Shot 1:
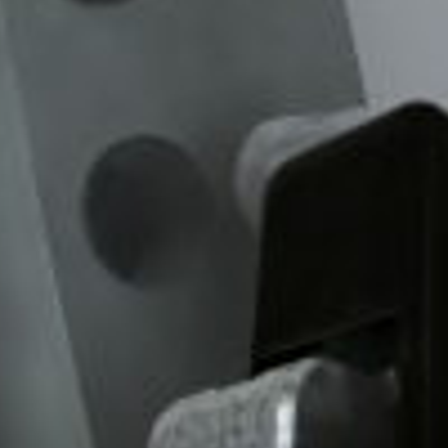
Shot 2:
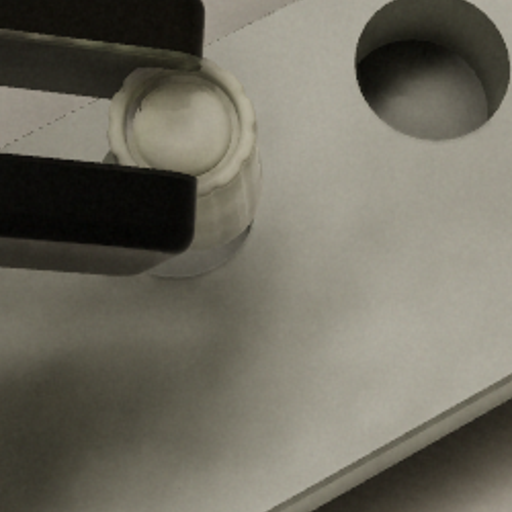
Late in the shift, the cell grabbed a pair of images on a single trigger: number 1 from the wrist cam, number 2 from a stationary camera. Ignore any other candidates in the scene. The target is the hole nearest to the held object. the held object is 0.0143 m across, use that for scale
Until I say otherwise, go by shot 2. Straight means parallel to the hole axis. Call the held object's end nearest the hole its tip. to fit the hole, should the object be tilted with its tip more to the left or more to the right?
left
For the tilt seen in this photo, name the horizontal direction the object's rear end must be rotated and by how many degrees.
Right, 3°
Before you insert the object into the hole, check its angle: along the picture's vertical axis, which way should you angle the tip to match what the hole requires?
Down
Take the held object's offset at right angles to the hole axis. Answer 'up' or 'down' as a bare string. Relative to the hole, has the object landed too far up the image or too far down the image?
down
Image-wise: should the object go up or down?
Up
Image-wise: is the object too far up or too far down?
Too far down
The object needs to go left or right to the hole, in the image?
Left
